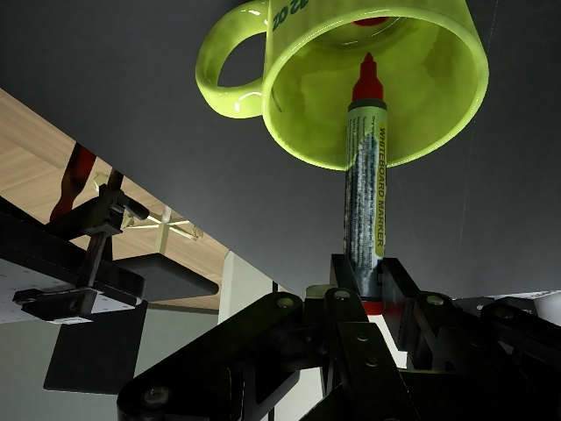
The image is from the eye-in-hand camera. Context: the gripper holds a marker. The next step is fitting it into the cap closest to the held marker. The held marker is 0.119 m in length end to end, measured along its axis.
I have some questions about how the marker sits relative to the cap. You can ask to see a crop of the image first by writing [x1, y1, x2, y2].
[260, 0, 430, 170]
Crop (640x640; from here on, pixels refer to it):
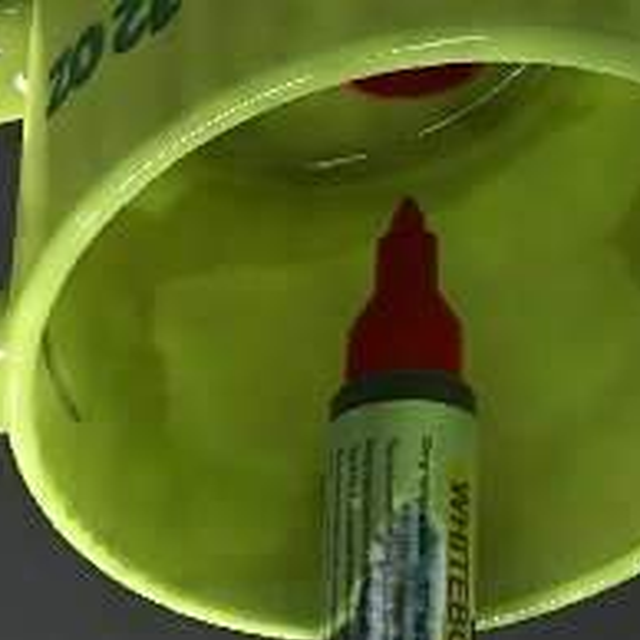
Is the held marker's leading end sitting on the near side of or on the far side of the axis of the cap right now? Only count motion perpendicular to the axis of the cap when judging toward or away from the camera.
Far side
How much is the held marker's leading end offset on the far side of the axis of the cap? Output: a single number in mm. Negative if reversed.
+4.8
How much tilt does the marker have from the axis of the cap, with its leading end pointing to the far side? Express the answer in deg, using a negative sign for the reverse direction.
+11
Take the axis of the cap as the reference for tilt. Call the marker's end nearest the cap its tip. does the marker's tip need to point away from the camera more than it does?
no
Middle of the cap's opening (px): [410, 68]
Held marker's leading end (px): [408, 197]
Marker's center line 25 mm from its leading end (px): [403, 387]
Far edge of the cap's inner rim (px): [409, 96]
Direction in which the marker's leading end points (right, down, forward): [0.06, -0.99, 0.14]
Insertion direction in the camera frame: [0.01, -1.00, -0.04]
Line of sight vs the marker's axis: 59°
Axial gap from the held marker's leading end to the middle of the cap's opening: 13.6 mm
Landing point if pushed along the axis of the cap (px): [410, 86]
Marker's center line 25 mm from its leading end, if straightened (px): [403, 399]
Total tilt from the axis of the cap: 11°
